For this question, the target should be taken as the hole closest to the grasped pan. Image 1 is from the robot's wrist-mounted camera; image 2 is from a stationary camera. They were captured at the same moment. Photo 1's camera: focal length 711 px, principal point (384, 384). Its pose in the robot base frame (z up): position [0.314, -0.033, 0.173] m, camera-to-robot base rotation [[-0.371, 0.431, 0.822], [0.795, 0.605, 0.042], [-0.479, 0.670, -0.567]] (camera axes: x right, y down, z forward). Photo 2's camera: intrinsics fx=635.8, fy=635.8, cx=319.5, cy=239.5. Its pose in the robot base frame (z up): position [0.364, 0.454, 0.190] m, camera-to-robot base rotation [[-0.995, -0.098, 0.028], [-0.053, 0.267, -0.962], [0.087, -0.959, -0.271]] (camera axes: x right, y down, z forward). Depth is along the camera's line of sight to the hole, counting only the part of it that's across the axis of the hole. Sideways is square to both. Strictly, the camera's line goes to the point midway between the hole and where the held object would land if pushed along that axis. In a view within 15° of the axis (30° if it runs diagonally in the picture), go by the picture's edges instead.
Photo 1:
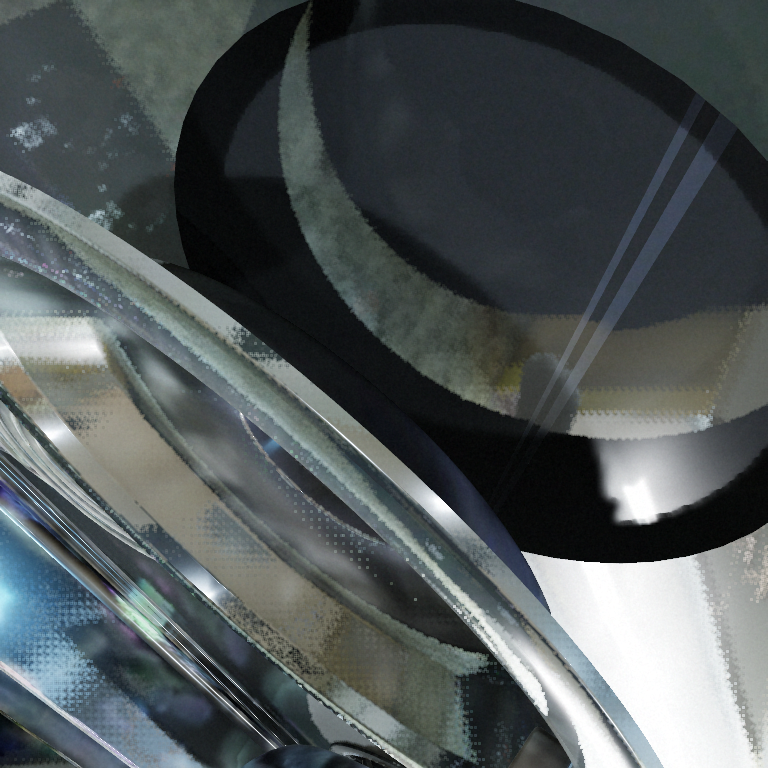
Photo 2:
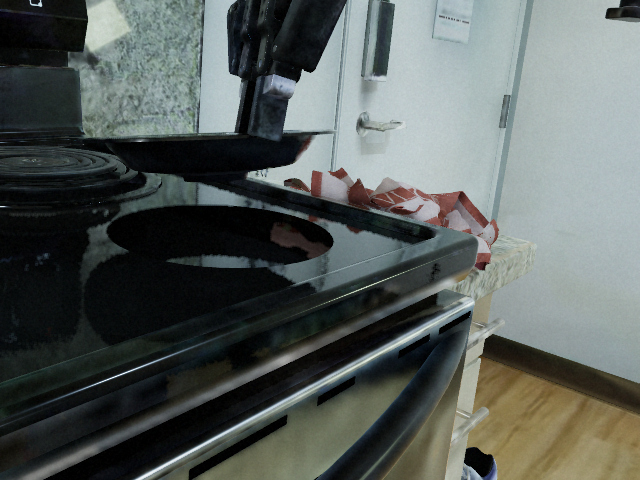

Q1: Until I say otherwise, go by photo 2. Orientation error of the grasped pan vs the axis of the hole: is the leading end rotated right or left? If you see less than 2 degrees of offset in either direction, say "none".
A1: Right
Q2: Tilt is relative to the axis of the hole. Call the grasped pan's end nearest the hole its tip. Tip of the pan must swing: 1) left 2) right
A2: 1
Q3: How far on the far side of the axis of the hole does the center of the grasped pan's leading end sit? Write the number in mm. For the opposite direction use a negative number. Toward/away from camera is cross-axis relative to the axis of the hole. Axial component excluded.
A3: 9.9
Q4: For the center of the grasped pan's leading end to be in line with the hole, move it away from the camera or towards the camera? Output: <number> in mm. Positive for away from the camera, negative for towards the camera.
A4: -9.9
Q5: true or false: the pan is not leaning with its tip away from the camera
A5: true
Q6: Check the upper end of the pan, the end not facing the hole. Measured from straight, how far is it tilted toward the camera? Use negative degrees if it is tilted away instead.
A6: -6°
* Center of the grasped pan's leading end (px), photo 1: (335, 453)
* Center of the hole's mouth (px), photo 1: (451, 349)
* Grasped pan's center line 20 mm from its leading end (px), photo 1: (279, 517)
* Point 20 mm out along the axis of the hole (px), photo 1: (416, 403)
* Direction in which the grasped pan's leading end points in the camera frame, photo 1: [0.59, -0.66, 0.46]
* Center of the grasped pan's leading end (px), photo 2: (216, 179)
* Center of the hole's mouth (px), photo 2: (223, 232)
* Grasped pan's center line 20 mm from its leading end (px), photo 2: (214, 153)
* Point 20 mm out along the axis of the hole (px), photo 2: (224, 206)
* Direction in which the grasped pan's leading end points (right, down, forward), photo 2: [0.03, 0.98, 0.18]
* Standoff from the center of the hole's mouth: 39.1 mm
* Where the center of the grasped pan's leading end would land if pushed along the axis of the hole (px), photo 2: (213, 228)
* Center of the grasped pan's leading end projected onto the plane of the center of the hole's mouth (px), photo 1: (411, 346)
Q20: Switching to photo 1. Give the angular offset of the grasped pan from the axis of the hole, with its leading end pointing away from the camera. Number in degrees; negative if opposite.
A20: -7
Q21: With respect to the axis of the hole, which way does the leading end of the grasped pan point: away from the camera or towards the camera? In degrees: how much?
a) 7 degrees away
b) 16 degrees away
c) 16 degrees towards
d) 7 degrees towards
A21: d
